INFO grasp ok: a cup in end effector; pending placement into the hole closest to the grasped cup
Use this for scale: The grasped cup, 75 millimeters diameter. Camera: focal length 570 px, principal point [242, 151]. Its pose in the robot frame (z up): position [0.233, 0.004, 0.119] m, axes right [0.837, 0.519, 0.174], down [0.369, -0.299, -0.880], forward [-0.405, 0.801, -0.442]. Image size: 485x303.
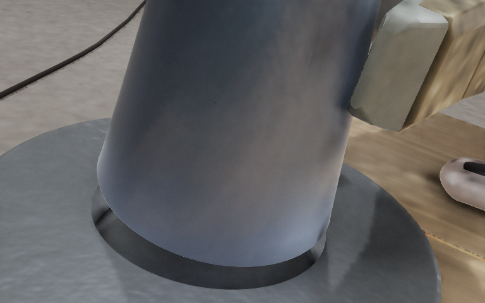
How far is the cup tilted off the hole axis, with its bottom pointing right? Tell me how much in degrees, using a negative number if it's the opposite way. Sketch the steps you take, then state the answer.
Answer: Bottom at [217, 181]
50 mm back along its center line: [256, 37]
If it were straight, that would be at [244, 28]
The difference has a component of 12.6 px right
At about 3.63 px/mm, that's 12.6 / 3.63 = 3.5 mm
Its upper end leans asin(3.5 / 50) = 4° that way, so its bottom points left
=> -4

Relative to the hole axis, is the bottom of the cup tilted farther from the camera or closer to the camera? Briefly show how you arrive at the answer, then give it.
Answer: If it were straight, the cup would be seen about 60° from end-on
It's seen about 54° from end-on
Its upper end leans 60 - 54 = 6° closer to the camera, so its bottom points farther from the camera
=> Farther

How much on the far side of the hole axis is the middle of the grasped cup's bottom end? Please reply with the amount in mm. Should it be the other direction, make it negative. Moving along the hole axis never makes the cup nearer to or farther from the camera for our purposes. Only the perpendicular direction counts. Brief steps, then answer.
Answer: Bottom at [217, 181], hole at [211, 210]
Gap along the axis ≈ 10.9 mm
Pushed straight in, it lands at [211, 209]
Its miss has a component of 0.4 px farther from the camera
Scale that way ≈ 1.66 px/mm
Offset = 0.4 / 1.66 = 0.2 mm
=> 0.2

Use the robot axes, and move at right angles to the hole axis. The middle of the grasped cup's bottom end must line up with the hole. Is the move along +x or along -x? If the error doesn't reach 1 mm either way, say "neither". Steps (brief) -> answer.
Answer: Move right ≈ -0.2 mm, along [0.87, 0.49, 0.00]
Move farther from the camera ≈ -0.3 mm, along [-0.49, 0.87, 0.00]
x: -0.2 × 0.87 + -0.3 × -0.49 = 0.0 mm
=> neither

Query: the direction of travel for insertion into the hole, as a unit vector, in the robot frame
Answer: [0.00, 0.00, -1.00]

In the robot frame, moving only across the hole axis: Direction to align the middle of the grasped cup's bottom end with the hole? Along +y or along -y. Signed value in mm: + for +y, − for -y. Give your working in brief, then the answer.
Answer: Move right ≈ -0.2 mm, along [0.87, 0.49, 0.00]
Move farther from the camera ≈ -0.3 mm, along [-0.49, 0.87, 0.00]
y: -0.2 × 0.49 + -0.3 × 0.87 = -0.4 mm
=> -0.4

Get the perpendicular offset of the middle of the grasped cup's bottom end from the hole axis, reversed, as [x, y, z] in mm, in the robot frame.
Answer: [0.0, -0.3, 0.0]
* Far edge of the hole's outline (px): [220, 157]
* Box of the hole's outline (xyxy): [91, 154, 325, 289]
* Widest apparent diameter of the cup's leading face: 238 px
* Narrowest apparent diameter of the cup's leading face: 142 px
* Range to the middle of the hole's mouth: 18.7 cm
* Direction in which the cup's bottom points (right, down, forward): [-0.24, 0.81, 0.54]
